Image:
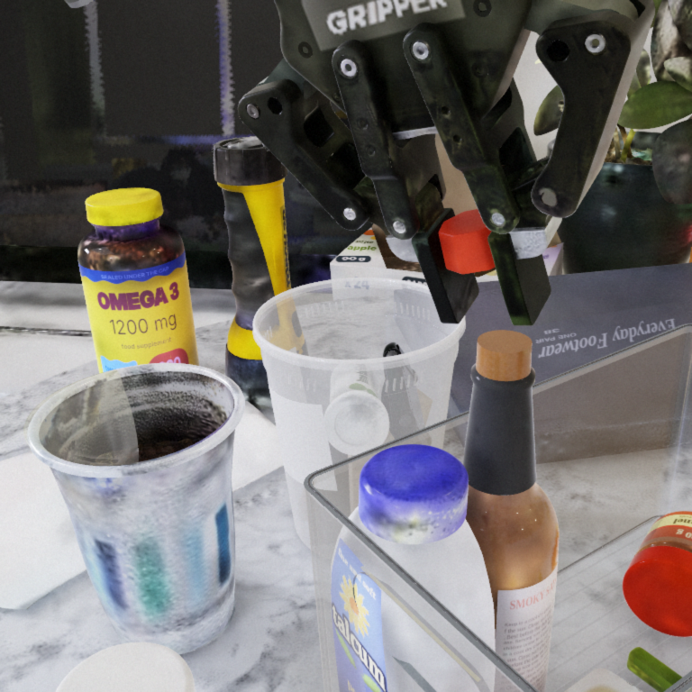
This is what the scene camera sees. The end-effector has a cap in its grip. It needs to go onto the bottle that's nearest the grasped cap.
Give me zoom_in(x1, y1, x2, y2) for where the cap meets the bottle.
zoom_in(360, 150, 610, 400)
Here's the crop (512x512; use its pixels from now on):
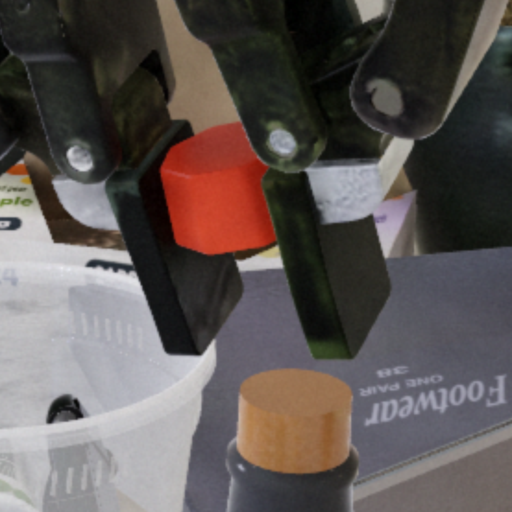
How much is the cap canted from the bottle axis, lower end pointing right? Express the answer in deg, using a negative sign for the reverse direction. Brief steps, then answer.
Lower end at [246, 221]
10 mm back along its center line: [232, 168]
If it were straight, that would be at [248, 165]
The difference has a component of 15.5 px left
At about 6.04 px/mm, that's 15.5 / 6.04 = 2.6 mm
Its rear end leans asin(2.6 / 10) = 15° that way, so its lower end points right
Answer: 15
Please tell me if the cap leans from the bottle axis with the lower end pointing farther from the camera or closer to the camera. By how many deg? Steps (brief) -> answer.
If it were straight, the cap would be seen about 71° from end-on
It's seen about 67° from end-on
Its rear end leans 71 - 67 = 4° closer to the camera, so its lower end points farther from the camera
Answer: 4° farther
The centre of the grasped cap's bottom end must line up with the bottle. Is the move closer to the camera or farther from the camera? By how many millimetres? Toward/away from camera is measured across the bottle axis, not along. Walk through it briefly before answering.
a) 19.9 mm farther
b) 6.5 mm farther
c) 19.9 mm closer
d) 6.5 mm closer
Lower end at [246, 221], bottle at [295, 391]
Gap along the axis ≈ 34.6 mm
Pushed straight on, it lands at [239, 404]
Its miss has a component of 15.3 px closer to the camera
Scale that way ≈ 2.35 px/mm
Offset = 15.3 / 2.35 = 6.5 mm
Answer: b
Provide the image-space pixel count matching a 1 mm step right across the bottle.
5.6
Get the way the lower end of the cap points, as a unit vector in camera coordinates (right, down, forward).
[0.30, 0.85, 0.43]
